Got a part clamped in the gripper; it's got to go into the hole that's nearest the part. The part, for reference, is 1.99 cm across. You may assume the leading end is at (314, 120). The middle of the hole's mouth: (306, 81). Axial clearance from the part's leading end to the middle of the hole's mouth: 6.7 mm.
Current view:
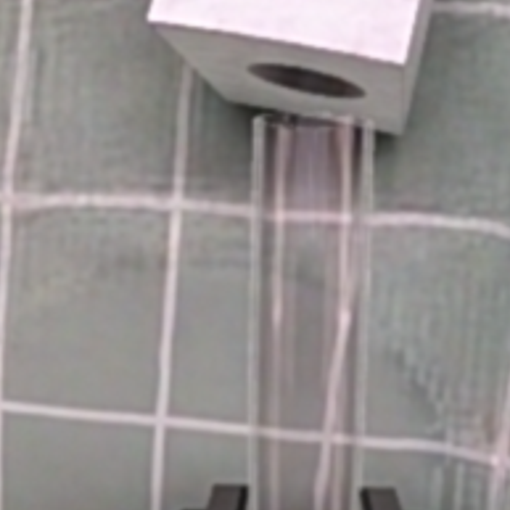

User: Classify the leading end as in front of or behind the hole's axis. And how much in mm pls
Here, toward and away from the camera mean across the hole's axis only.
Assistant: Can't tell exactly from this view: probably between 11 mm in front and 1 mm in front. I'd look again from closer, or from another side.

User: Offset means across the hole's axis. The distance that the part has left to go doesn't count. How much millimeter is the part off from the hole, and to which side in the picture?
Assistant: 3 mm to the right

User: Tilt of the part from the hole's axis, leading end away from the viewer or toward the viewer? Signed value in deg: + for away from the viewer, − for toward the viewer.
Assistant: -1

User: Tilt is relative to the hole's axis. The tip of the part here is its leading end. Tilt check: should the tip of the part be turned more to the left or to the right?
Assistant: right
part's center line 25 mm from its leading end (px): (310, 267)
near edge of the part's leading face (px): (316, 111)
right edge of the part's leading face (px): (373, 122)
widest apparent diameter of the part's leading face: 119 px
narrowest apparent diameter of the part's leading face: 17 px
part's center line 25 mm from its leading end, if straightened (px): (281, 263)
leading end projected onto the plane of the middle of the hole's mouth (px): (322, 82)
